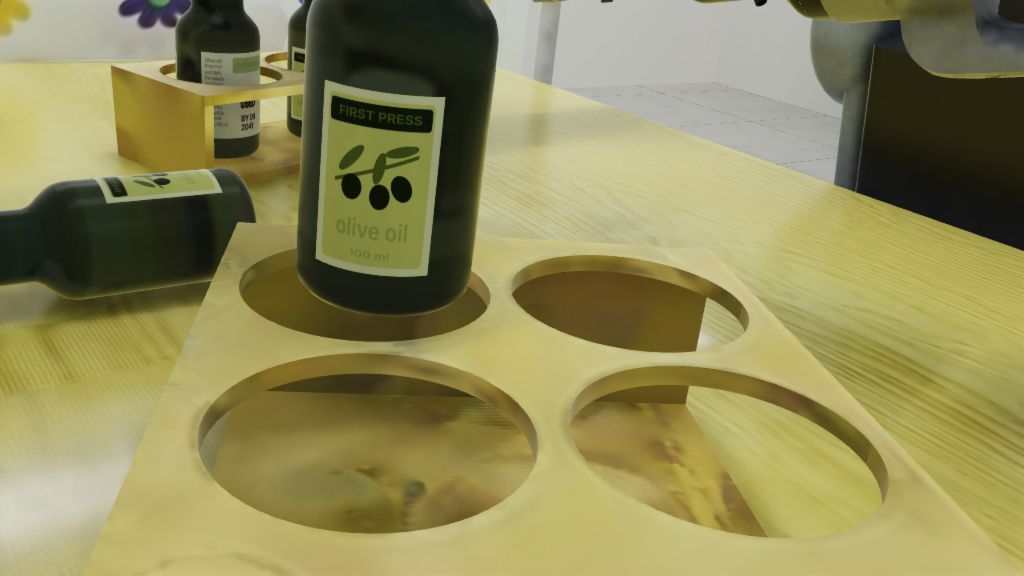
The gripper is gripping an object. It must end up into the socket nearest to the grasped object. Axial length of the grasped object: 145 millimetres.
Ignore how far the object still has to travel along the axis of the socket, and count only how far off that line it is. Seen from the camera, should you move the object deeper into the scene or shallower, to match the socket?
Deeper

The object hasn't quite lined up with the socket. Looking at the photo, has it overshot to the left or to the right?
It has overshot to the right.
